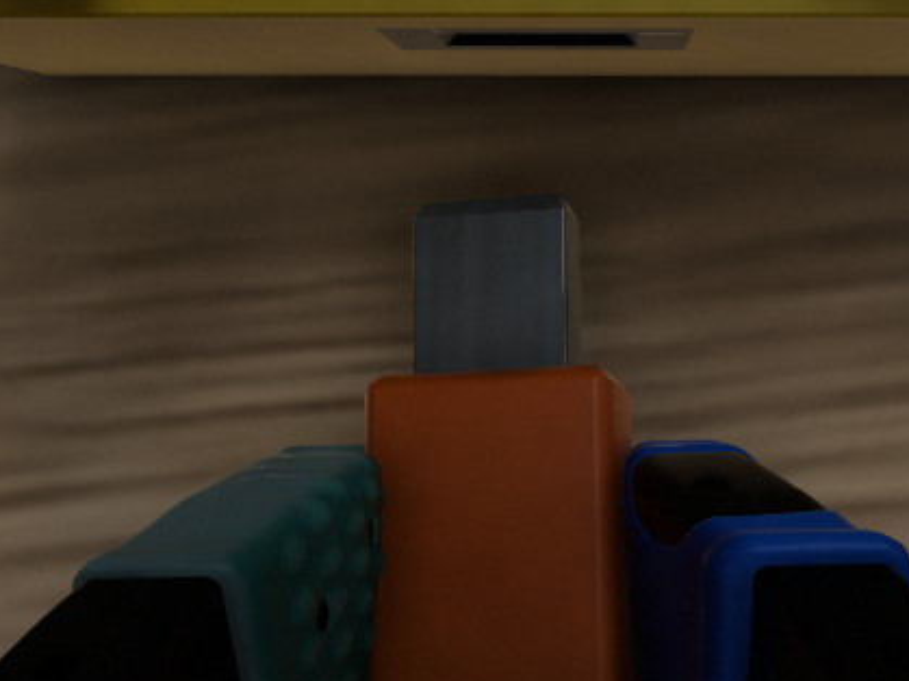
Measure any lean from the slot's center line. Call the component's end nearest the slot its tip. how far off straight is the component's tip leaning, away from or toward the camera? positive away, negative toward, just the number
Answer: +15°
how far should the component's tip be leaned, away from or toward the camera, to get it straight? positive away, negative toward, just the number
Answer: -15°
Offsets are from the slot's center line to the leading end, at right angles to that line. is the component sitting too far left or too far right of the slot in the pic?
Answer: too far left
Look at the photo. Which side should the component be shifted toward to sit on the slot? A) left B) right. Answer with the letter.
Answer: B
